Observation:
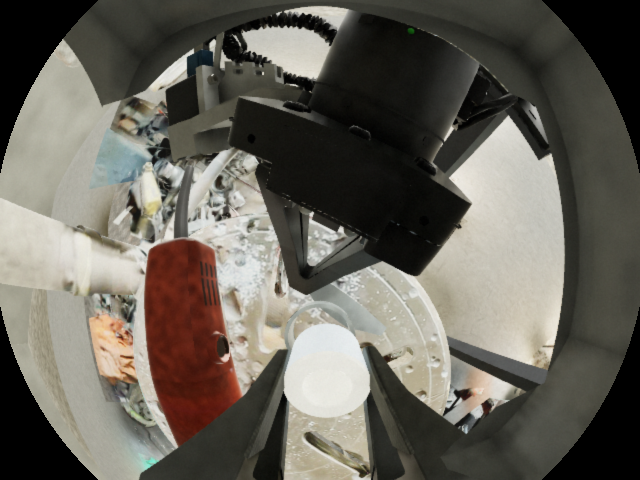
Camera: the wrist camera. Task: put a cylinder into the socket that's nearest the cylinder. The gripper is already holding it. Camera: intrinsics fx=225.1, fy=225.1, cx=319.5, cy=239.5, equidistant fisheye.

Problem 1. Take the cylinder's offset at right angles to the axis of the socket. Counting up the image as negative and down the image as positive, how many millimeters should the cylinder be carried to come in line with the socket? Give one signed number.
-6 mm
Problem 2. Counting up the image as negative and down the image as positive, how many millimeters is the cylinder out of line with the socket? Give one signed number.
+6 mm
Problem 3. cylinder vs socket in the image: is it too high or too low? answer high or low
low
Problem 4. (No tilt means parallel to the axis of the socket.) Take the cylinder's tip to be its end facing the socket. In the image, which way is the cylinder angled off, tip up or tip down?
Tip up
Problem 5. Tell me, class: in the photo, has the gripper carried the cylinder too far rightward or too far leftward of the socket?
It has carried it too far rightward.
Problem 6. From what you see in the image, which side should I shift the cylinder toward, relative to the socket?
The left
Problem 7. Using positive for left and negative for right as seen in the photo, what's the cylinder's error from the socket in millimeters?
-4 mm
